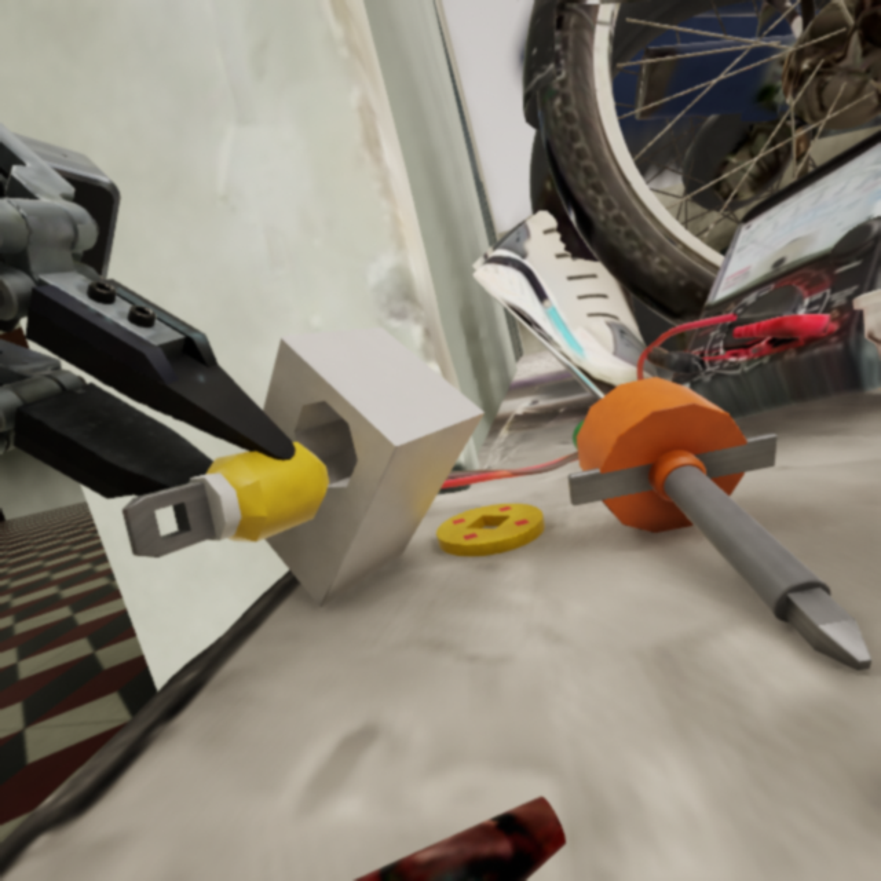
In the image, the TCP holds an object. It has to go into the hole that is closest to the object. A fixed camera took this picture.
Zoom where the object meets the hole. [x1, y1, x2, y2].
[40, 190, 530, 680]
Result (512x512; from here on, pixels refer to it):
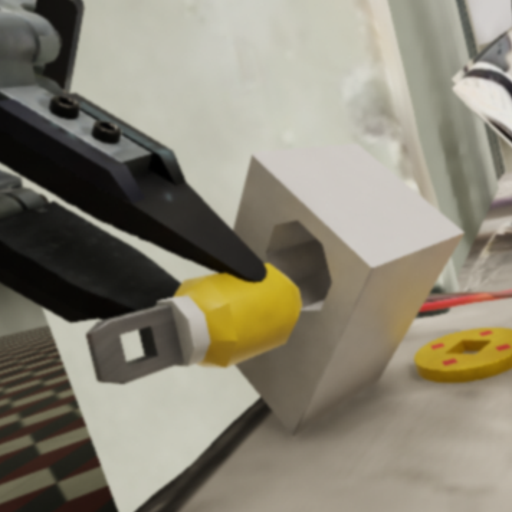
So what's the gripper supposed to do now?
Tilt the object's rear end 3° down in the image and 6° away from the camera, pivoting on its leading end. Move the object 6.9 mm up in the image and 4.3 mm away from the camera. Then slide it straight in.
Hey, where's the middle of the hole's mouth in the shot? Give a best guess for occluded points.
[297, 267]
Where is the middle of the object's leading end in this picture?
[287, 297]
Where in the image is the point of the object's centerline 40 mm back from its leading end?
[130, 346]
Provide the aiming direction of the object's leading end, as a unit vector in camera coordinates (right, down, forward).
[0.53, -0.17, 0.83]
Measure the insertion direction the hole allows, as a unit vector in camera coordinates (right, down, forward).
[0.59, -0.24, 0.77]
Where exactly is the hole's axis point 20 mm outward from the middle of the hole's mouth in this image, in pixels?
[234, 287]
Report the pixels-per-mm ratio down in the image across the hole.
3.6
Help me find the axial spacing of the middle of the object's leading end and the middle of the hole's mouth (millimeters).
9.4 mm
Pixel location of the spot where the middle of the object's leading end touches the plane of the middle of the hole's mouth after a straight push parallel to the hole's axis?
[314, 287]
